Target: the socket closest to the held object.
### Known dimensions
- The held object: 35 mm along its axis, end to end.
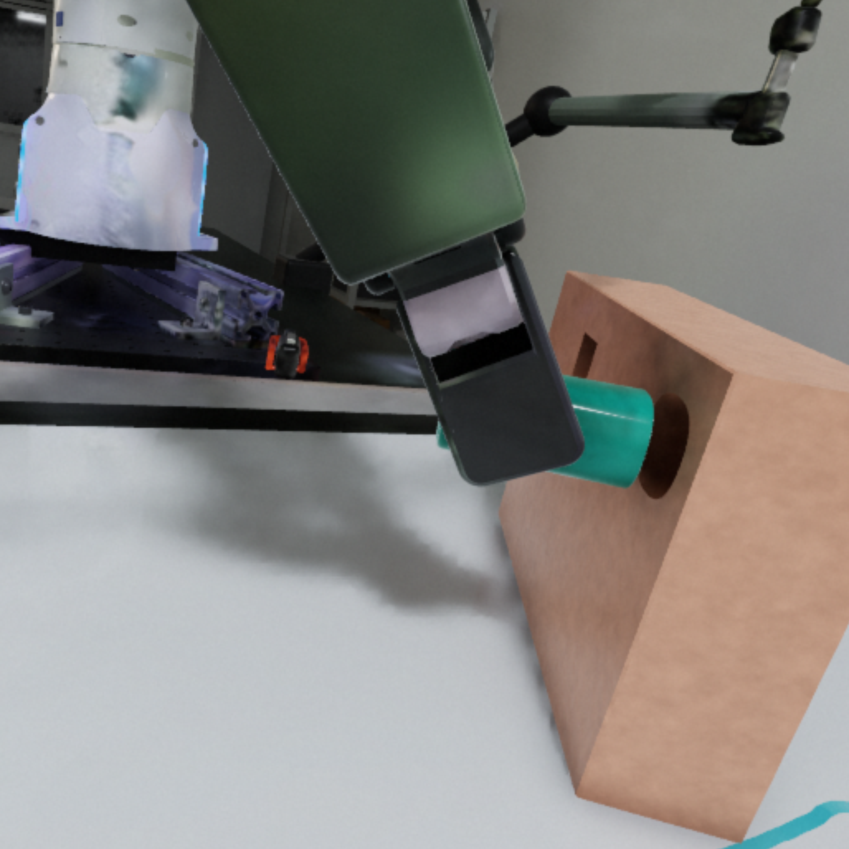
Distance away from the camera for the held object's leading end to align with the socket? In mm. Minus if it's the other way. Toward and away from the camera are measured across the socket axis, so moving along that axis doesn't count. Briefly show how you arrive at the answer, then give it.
Leading end at [634, 438], socket at [661, 445]
Gap along the axis ≈ 3.9 mm
Pushed straight in, it lands at [657, 443]
Its miss has a component of 4.4 px further from the camera
Scale that way ≈ 2.28 px/mm
Offset = 4.4 / 2.28 = 1.9 mm
So: -1.9
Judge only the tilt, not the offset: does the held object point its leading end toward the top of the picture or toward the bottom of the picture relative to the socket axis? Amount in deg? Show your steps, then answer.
Leading end at [634, 438]
10 mm back along its center line: [577, 427]
If it were straight, that would be at [578, 427]
The difference has a component of 0.3 px toward the top of the picture
At about 5.27 px/mm, that's 0.3 / 5.27 = 0.1 mm
Its rear end leans asin(0.1 / 10) = 1° that way, so its leading end points toward the bottom of the picture
So: Down, 1°
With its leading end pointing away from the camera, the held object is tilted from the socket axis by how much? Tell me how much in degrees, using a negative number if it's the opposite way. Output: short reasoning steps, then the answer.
Leading end at [634, 438]
10 mm back along its center line: [577, 427]
If it were straight, that would be at [578, 427]
The difference has a component of 1.3 px further from the camera
At about 1.61 px/mm, that's 1.3 / 1.61 = 0.8 mm
Its rear end leans asin(0.8 / 10) = 5° that way, so its leading end points nearer to the camera
So: -5
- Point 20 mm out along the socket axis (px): [547, 423]
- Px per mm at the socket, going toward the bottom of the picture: 5.5
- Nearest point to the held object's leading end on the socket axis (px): [638, 440]
